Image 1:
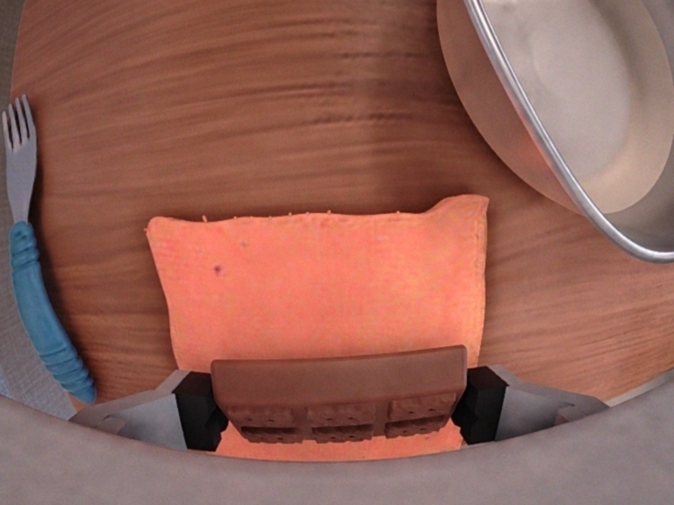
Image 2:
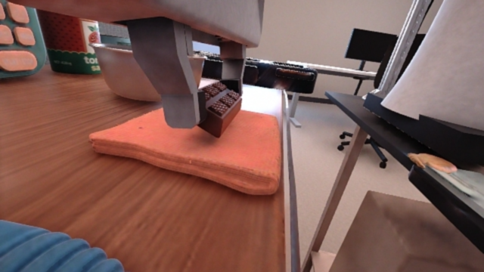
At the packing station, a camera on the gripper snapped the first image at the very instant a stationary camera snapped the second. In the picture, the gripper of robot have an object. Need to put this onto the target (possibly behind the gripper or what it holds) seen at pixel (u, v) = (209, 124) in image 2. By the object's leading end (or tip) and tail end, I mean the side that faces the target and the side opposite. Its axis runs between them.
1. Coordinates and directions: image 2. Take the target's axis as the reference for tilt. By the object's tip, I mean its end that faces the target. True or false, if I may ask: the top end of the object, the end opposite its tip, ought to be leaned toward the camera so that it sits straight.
False
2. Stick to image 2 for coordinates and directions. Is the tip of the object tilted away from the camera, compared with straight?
Yes
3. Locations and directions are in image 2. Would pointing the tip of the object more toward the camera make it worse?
No
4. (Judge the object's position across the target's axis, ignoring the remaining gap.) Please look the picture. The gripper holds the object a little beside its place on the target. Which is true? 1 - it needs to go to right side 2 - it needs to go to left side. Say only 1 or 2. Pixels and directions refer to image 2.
2
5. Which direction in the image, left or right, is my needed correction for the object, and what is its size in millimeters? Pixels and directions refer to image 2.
Left, 1.1 mm
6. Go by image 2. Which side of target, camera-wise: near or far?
Far.
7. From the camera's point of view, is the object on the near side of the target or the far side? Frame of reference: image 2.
The far side.
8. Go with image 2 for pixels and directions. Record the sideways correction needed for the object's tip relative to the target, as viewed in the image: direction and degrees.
Right, 22°
